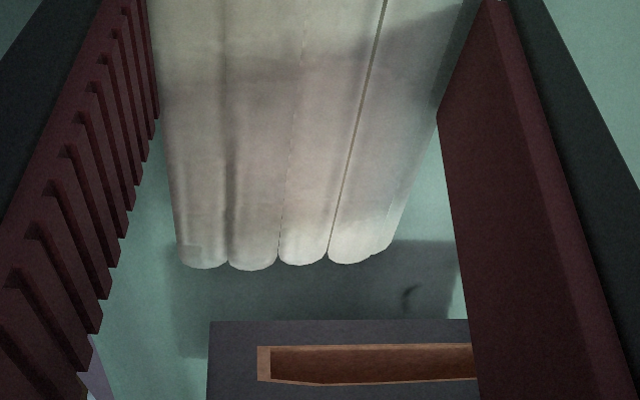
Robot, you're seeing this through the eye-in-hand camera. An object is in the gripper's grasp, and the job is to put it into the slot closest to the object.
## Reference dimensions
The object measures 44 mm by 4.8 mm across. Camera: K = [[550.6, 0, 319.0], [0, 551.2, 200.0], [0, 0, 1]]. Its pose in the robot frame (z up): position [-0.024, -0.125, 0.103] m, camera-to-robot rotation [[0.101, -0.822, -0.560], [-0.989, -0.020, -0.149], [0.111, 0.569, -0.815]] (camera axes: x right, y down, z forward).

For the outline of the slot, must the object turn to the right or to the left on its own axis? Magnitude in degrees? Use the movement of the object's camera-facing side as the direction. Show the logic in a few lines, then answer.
Across its leading end, its midline runs from (190, 263) to (374, 256)
Matched to the slot, that would run from (190, 259) to (374, 259)
So it's rolled about 3° to the right
=> 3° left

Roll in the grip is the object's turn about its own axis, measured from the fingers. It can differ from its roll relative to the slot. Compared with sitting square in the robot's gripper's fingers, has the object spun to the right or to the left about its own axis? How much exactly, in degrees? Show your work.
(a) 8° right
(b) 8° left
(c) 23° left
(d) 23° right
Across its leading end, its midline runs from (190, 263) to (374, 256)
Square in the fingers, that would run from (191, 252) to (375, 266)
So it's rolled about 8° to the right
=> a

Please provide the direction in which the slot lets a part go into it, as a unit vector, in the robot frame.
[-0.97, 0.01, -0.24]

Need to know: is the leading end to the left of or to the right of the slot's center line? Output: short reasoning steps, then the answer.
Leading end at (285, 259), slot at (386, 363)
Gap along the axis ≈ 6.1 mm
Pushed straight in, it lands at (282, 275)
Its miss has a component of 123.7 px to the left
Scale that way ≈ 4.71 px/mm
Offset = 123.7 / 4.71 = 26.3 mm
=> left

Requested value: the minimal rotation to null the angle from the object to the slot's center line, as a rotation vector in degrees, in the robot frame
[0, 2, -1]

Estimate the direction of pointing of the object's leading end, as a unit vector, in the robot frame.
[-0.96, -0.01, -0.28]

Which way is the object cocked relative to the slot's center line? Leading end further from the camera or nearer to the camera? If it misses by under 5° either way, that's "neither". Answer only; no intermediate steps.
neither

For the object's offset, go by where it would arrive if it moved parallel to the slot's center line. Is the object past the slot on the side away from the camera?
Yes

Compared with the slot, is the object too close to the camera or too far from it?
Too far

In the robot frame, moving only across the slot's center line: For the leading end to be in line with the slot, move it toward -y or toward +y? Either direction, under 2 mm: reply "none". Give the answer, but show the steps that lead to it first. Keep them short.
Move to the right ≈ 26.3 mm, along [-0.09, -0.94, 0.33]
Move further from the camera ≈ -12.9 mm, along [0.23, -0.34, -0.91]
y: 26.3 × -0.94 + -12.9 × -0.34 = -20.3 mm
=> -y
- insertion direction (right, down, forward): [-0.13, 0.66, 0.74]
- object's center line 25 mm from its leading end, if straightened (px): (296, 179)
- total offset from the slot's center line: 29.3 mm
